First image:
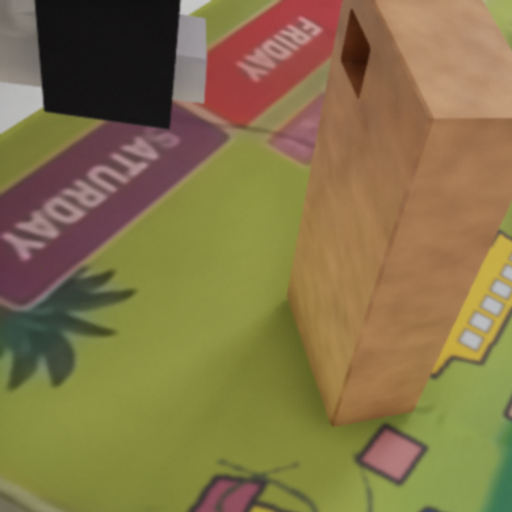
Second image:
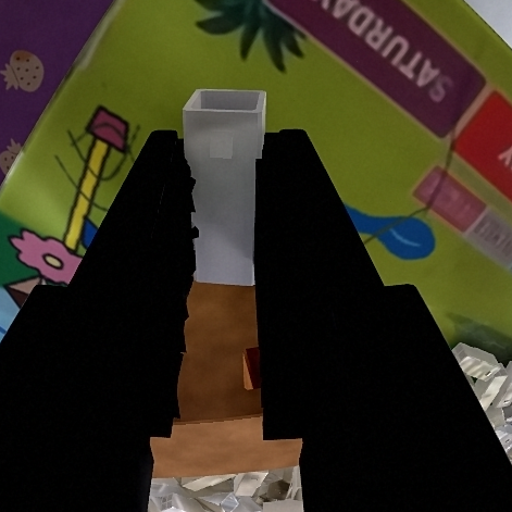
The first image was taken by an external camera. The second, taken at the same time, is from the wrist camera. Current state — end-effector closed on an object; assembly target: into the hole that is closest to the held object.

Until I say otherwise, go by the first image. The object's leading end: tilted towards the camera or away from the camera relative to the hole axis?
towards

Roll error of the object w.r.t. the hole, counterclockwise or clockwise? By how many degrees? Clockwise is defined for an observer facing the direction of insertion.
clockwise, 7.8 deg

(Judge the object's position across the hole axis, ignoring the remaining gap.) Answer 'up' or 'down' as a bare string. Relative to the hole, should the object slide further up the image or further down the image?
up

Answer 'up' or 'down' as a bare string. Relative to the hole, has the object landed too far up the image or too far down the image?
down

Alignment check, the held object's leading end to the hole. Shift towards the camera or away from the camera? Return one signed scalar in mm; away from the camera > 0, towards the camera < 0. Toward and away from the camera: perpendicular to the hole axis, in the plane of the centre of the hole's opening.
3

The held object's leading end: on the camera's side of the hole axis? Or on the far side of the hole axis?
camera's side

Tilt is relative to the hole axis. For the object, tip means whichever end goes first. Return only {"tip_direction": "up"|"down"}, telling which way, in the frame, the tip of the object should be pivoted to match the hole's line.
{"tip_direction": "up"}

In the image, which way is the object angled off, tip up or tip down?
Tip down

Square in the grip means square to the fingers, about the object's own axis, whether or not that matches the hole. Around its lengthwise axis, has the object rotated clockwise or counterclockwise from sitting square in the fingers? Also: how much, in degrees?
clockwise, 6.9 deg
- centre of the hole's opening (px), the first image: [354, 54]
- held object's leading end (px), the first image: [204, 61]
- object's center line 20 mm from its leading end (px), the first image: [49, 38]
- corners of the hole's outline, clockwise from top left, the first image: [351, 6], [370, 48], [358, 101], [340, 60]
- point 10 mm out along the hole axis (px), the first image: [294, 52]
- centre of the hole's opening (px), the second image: [272, 364]
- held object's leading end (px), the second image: [228, 266]
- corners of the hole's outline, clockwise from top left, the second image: [242, 349], [297, 340], [304, 380], [244, 390]
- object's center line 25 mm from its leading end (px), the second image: [226, 107]
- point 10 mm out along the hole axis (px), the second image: [263, 327]
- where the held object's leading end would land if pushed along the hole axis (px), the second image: [254, 368]
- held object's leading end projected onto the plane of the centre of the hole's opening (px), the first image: [361, 65]

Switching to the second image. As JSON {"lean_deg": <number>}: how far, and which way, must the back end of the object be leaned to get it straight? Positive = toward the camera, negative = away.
{"lean_deg": -1.6}

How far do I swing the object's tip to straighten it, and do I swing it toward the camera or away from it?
1.6°, toward the camera
